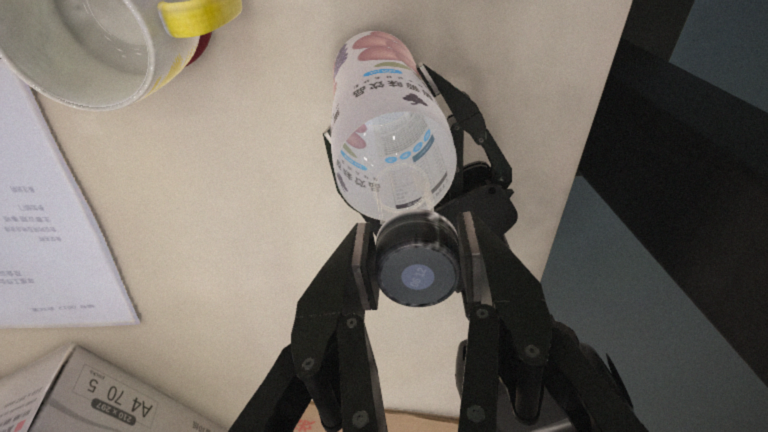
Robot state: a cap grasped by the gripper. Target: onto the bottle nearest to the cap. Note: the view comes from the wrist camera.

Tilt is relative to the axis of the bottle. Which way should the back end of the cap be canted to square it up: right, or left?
It should be canted right.

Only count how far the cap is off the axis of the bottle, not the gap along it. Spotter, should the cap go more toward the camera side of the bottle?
No

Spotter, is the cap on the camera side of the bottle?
Yes

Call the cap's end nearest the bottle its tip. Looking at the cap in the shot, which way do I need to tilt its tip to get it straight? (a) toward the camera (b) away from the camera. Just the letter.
a

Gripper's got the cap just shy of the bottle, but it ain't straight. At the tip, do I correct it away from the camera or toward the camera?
Toward

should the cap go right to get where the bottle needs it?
no

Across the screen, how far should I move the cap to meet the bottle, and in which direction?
1.2 mm to the left

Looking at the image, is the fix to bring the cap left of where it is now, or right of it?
The fix is to bring it left.
